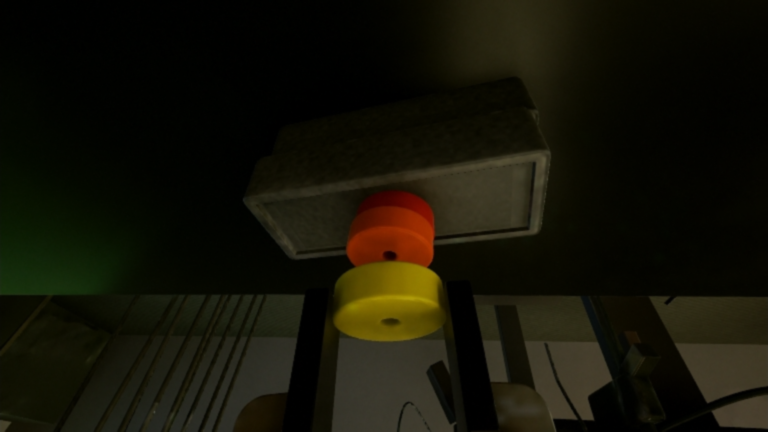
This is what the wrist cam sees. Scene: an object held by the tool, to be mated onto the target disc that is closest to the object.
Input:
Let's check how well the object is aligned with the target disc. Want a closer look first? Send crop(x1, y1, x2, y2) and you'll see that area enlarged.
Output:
crop(310, 110, 520, 320)
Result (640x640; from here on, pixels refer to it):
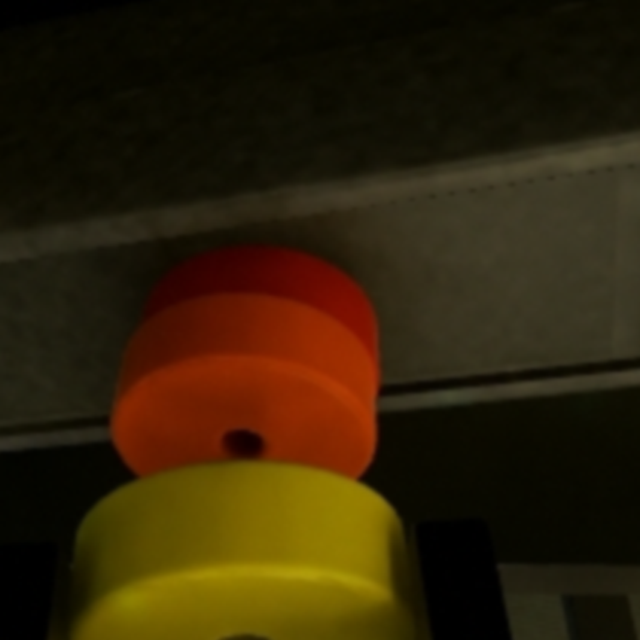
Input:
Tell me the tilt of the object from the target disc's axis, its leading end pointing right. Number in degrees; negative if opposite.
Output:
-5
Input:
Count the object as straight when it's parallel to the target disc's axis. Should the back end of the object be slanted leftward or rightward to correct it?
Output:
It should be slanted leftward.
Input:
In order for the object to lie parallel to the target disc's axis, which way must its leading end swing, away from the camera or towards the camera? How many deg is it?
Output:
Away, 2°
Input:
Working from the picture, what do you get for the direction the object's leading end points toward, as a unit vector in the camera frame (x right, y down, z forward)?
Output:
[-0.02, -0.77, 0.64]
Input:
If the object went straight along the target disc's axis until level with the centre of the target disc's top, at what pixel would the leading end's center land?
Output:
(248, 392)
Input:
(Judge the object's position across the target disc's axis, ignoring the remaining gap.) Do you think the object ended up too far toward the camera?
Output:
Yes
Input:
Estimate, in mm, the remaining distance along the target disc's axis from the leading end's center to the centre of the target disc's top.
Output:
19.8 mm
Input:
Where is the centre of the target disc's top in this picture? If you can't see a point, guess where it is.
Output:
(242, 446)
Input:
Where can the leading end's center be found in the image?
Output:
(239, 541)
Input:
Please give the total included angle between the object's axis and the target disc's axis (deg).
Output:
5°
